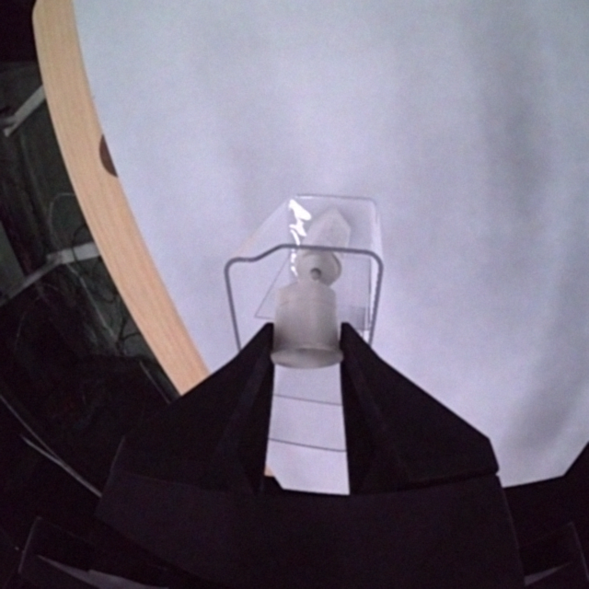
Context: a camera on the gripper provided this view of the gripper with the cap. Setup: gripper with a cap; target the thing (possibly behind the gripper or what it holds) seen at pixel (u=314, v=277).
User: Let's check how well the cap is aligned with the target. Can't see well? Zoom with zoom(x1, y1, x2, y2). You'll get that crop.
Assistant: zoom(230, 240, 360, 370)
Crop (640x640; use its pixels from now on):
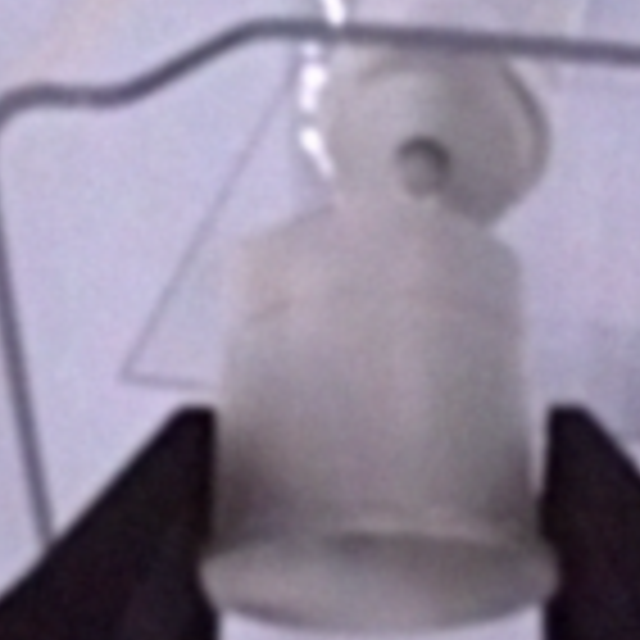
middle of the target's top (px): (415, 181)
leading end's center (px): (375, 275)
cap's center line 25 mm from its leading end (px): (375, 574)
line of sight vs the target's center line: 31°
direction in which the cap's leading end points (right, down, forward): [0.02, -0.87, 0.49]
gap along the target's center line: 21 mm
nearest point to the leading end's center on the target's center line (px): (370, 308)
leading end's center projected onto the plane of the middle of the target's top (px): (420, 151)

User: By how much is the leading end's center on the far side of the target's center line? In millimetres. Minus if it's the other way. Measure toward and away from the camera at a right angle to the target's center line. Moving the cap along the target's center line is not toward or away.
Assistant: -3

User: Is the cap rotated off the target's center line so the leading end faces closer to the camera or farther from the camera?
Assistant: closer

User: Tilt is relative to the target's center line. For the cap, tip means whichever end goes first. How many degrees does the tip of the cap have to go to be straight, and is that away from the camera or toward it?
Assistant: 25°, away from the camera

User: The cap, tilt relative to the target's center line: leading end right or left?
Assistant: left

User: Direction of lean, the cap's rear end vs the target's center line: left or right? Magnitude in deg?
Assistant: right, 18°
